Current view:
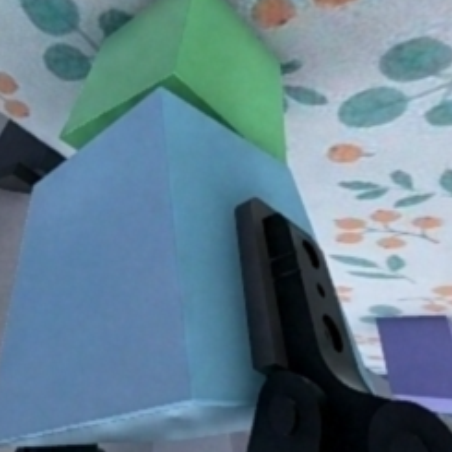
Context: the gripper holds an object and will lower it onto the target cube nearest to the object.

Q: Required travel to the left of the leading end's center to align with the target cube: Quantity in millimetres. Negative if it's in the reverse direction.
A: -0.8
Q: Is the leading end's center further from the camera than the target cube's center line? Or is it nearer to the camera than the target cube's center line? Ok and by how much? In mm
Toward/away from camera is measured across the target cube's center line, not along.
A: 7.3 mm nearer
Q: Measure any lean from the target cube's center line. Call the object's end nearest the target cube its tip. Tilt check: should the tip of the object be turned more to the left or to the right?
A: right
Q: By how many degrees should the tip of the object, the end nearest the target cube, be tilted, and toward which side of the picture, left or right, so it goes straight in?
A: 14.1° to the right
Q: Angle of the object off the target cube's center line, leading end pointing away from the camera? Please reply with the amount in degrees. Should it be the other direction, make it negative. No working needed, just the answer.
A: 2.4
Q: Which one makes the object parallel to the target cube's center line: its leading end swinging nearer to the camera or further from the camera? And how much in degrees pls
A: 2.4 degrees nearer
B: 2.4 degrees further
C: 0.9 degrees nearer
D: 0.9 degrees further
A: A
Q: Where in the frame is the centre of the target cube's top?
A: (169, 157)
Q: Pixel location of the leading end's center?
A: (163, 176)
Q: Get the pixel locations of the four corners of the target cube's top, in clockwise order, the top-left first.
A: (55, 138), (174, 72), (290, 177), (165, 211)
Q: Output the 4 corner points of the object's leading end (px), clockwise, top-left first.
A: (32, 185), (160, 84), (290, 167), (165, 232)
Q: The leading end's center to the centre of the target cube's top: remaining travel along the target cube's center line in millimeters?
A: 13.3 mm
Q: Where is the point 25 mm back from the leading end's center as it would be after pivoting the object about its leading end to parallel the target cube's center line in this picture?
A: (150, 242)
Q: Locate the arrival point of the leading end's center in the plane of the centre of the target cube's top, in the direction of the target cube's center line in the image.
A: (169, 147)
